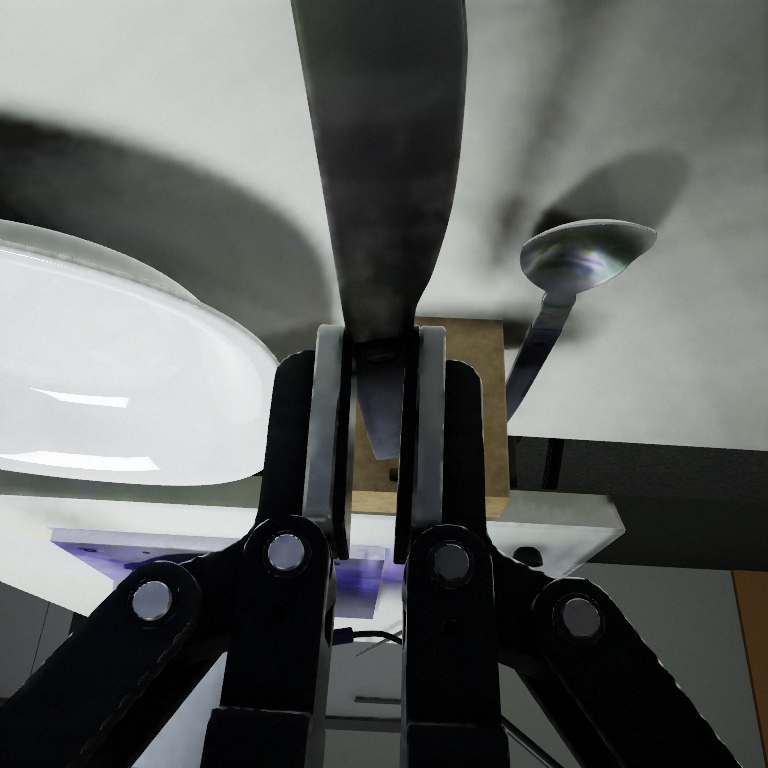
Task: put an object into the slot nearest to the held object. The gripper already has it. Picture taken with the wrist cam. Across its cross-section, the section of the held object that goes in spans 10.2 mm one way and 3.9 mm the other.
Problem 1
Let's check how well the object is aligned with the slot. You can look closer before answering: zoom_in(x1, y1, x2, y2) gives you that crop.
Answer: zoom_in(330, 370, 460, 500)
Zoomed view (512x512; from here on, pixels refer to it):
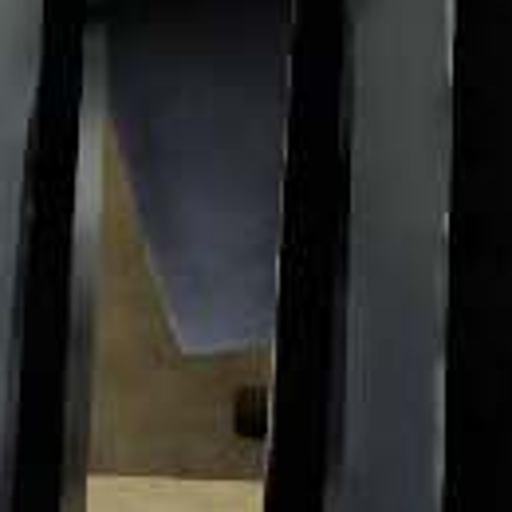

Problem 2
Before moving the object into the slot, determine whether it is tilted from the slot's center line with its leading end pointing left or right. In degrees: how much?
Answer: 1° right

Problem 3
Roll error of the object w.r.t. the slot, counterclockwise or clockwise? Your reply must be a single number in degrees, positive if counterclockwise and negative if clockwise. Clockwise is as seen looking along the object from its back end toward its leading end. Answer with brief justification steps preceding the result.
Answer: Across its leading end, its midline runs from [180, 340] to [282, 322]
Matched to the slot, that would run from [179, 329] to [283, 333]
So it's rolled about 12° counterclockwise
Answer: 12

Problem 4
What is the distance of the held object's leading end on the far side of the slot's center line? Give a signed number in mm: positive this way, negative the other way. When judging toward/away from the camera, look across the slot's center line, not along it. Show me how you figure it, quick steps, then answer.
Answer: Leading end at [231, 331], slot at [297, 416]
Gap along the axis ≈ 18.2 mm
Pushed straight in, it lands at [227, 402]
Its miss has a component of 8.3 px to the far side
Scale that way ≈ 10.3 px/mm
Offset = 8.3 / 10.3 = 0.8 mm
Answer: 0.8

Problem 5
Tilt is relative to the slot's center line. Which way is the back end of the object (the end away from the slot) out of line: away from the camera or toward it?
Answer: Toward it

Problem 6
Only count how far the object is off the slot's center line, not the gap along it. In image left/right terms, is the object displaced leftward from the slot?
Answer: Yes

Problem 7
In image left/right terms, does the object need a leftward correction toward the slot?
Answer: No

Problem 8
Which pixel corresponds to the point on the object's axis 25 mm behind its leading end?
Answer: [227, 273]

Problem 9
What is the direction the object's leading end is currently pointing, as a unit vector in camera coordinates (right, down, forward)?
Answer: [0.02, 0.28, 0.96]

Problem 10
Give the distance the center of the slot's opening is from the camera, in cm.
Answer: 25.2 cm

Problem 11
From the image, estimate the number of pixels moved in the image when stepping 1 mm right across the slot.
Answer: 10.9
